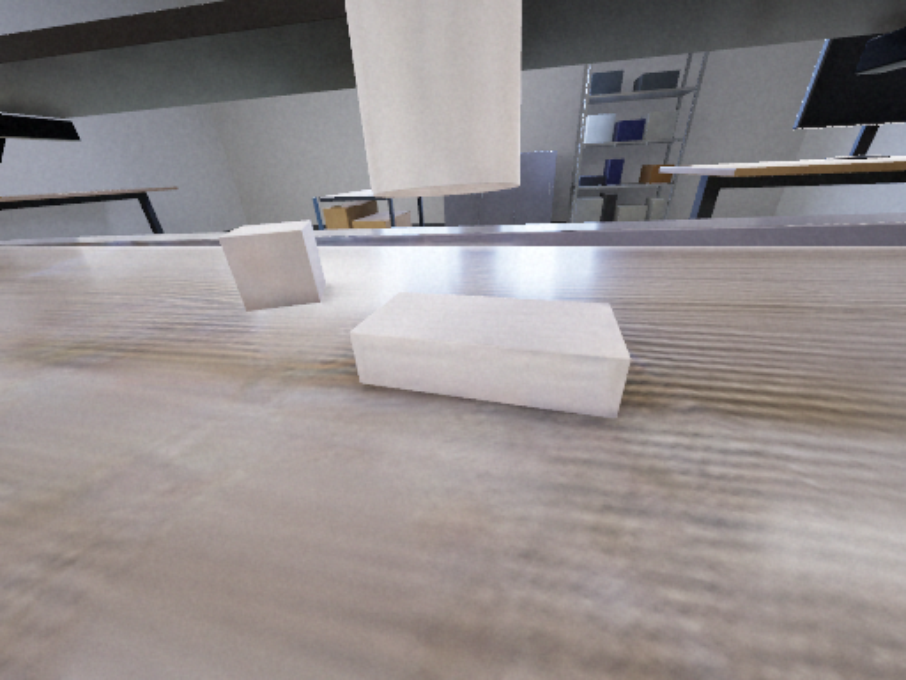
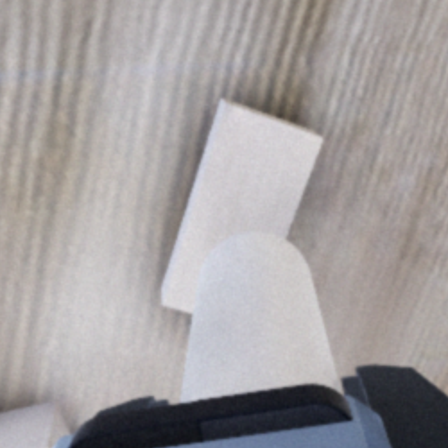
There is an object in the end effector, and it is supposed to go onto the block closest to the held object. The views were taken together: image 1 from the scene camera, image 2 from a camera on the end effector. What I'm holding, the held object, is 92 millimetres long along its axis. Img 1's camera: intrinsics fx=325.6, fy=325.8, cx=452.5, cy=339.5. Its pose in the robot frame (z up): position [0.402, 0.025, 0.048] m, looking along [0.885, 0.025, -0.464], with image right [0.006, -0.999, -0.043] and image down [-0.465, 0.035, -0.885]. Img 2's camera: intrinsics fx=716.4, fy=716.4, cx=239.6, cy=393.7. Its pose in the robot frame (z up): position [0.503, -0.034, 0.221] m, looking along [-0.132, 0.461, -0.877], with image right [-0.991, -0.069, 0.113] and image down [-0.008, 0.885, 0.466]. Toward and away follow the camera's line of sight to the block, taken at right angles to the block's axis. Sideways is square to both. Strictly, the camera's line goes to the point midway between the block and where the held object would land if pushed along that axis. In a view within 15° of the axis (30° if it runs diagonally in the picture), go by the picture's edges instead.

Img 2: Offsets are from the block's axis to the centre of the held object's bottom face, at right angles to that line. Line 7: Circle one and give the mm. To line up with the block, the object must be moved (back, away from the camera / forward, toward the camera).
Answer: Forward, toward the camera, 8 mm
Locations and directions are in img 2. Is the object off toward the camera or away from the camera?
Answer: away from the camera
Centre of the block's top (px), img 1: (486, 316)
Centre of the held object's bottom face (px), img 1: (446, 191)
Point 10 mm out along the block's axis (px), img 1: (486, 277)
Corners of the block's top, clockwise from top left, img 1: (347, 332), (398, 291), (610, 302), (632, 359)
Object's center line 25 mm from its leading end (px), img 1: (435, 37)
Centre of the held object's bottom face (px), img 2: (254, 287)
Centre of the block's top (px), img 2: (239, 225)
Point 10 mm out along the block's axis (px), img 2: (243, 235)
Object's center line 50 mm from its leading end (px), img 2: (259, 375)
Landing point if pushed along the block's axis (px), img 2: (241, 254)
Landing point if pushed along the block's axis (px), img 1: (452, 320)
